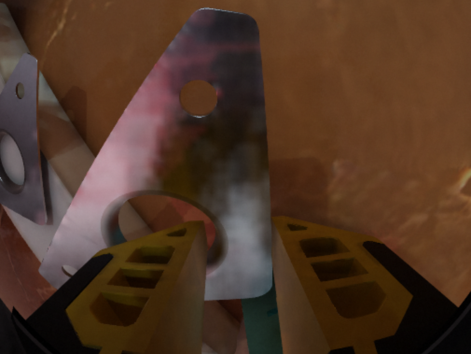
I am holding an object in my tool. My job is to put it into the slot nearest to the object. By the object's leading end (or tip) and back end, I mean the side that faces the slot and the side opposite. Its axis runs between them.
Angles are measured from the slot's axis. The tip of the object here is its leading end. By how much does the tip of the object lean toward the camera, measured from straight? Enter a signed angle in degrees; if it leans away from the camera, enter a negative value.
12°
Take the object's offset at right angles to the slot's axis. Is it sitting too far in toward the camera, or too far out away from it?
Too far out away from it
